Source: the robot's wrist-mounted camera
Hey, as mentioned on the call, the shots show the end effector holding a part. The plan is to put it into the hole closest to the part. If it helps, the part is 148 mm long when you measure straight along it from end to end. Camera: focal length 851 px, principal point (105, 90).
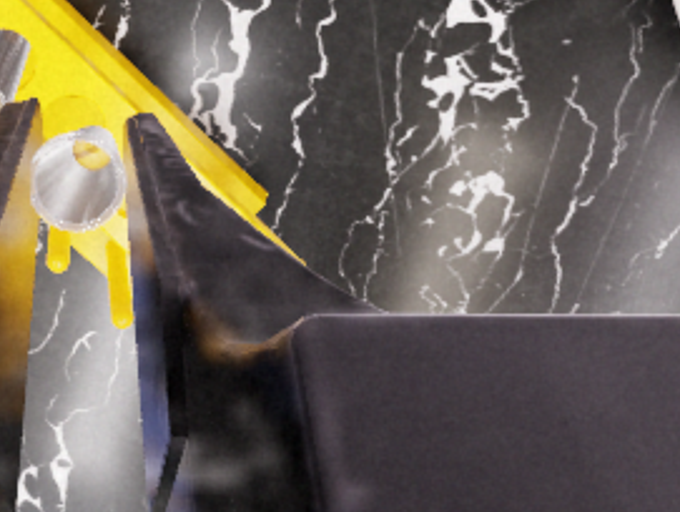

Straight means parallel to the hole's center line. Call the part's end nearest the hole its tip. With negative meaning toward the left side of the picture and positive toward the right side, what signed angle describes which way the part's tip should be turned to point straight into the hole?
-2°
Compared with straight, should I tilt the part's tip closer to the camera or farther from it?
Closer to the camera.
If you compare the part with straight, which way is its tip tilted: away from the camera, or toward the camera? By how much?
Away from the camera, 14 degrees
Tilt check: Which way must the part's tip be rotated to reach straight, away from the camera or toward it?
The tip must be rotated 14° toward the camera.
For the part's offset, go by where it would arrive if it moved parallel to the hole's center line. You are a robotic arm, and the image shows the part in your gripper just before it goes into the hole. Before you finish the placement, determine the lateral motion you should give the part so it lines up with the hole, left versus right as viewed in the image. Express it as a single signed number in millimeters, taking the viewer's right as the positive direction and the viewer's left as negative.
-7 mm
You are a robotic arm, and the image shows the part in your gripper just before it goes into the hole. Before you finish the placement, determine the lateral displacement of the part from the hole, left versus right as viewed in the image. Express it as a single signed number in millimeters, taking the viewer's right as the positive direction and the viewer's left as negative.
+7 mm
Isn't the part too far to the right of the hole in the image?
Yes
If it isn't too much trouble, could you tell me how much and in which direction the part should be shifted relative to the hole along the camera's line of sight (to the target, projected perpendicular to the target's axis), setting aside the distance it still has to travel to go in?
6 mm toward the camera
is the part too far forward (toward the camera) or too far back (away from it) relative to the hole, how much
too far back, 6 mm
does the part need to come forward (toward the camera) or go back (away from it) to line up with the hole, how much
forward, 6 mm
